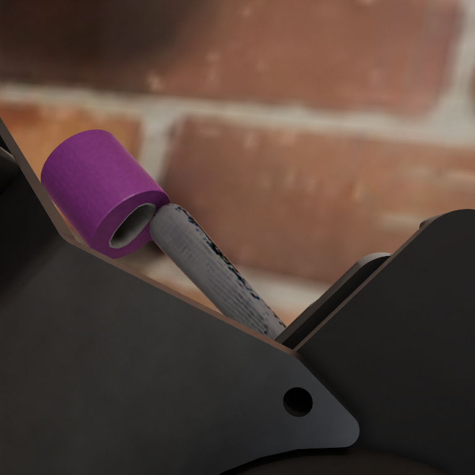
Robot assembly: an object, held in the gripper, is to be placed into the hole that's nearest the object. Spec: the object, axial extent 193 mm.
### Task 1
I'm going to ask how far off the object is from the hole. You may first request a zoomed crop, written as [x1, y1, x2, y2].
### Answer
[70, 170, 250, 350]
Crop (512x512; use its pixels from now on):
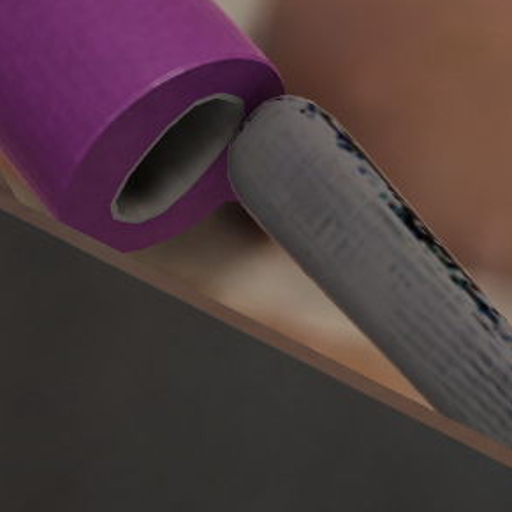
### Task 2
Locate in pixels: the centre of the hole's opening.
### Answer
(178, 159)
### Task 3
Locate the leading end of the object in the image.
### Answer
(254, 123)
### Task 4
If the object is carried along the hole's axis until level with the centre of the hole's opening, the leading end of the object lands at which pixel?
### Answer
(245, 113)
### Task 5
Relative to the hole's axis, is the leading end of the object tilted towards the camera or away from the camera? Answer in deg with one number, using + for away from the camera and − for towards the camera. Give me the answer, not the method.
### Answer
0
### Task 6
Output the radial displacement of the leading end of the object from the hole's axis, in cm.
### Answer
0.98
